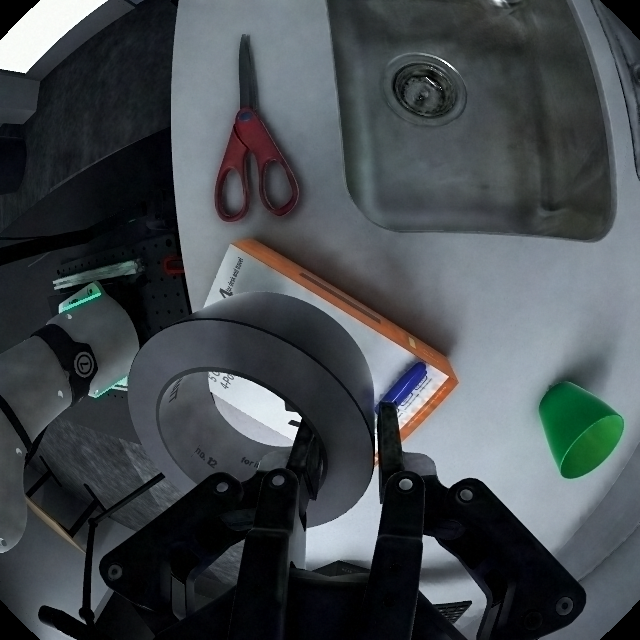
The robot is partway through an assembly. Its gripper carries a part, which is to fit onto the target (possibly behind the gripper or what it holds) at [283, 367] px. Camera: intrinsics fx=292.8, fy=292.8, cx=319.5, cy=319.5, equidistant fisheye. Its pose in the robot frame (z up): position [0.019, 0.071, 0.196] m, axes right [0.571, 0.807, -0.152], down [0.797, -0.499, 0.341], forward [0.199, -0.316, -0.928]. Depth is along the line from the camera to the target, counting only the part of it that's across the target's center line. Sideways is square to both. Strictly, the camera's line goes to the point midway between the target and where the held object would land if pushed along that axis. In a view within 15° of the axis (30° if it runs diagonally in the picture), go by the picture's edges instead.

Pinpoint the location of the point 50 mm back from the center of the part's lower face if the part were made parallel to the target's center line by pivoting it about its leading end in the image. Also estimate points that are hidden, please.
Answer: (234, 457)
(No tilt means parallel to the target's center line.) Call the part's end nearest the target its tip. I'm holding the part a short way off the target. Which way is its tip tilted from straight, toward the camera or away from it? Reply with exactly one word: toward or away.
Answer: away
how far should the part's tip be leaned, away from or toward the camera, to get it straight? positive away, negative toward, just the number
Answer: -3°
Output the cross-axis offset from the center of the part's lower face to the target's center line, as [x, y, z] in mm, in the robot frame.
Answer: [7.7, -14.0, 0.0]
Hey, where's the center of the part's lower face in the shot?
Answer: (268, 394)
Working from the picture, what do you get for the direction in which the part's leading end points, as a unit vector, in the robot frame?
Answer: [0.06, -0.04, -1.00]
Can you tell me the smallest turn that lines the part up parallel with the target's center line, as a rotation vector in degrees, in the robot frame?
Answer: [2, 3, 0]
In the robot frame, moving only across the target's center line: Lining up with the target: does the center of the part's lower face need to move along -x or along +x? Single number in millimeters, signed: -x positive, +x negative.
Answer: -7.7
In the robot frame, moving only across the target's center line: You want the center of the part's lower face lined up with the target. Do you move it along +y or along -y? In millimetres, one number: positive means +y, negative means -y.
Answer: -14.0
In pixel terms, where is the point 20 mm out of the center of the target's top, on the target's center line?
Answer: (276, 381)
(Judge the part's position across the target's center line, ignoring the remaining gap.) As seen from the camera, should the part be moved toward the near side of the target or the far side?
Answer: far
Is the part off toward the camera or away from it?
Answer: toward
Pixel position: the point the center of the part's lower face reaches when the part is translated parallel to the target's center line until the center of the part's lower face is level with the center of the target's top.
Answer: (291, 351)
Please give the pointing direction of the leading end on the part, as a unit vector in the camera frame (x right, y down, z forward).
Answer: [0.15, -0.28, 0.95]
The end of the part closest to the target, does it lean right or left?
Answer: It leans right.
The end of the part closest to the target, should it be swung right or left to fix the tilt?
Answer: It should be swung left.
